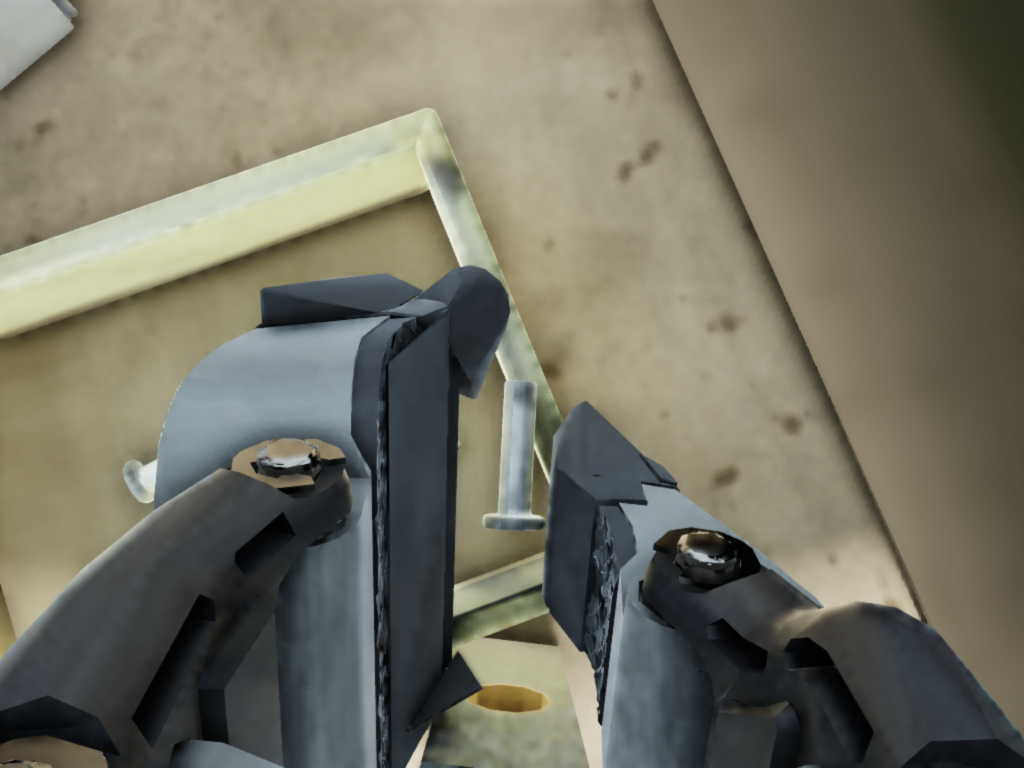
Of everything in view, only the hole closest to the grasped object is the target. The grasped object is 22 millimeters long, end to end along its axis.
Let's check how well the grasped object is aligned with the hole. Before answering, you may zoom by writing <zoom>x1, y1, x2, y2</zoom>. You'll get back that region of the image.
<zoom>300, 290, 750, 740</zoom>
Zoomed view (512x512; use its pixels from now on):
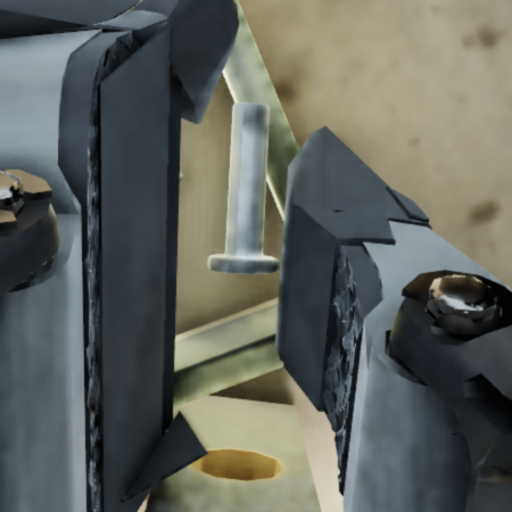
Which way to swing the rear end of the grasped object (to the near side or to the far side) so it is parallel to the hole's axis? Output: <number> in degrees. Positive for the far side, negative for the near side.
0
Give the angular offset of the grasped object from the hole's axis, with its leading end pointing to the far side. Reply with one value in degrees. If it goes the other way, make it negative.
0
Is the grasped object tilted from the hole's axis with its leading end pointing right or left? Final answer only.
right
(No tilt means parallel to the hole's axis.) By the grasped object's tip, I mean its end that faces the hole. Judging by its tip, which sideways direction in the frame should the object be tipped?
Left
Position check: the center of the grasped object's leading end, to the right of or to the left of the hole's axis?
left
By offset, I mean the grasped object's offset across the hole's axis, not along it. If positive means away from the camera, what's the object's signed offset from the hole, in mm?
-0.7 mm
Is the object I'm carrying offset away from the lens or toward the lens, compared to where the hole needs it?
It's offset toward the lens.
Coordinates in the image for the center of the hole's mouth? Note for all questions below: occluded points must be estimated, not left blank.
[236, 464]
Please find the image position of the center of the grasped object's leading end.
[243, 270]
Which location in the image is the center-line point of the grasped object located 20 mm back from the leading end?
[250, 121]
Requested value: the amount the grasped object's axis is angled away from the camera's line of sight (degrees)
84°
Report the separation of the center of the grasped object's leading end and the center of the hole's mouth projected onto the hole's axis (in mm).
25.4 mm
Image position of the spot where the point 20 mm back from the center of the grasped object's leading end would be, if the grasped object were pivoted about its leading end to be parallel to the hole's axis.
[260, 122]
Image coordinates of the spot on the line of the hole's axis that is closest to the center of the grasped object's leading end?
[258, 271]
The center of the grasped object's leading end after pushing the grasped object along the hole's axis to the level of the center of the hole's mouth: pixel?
[221, 463]
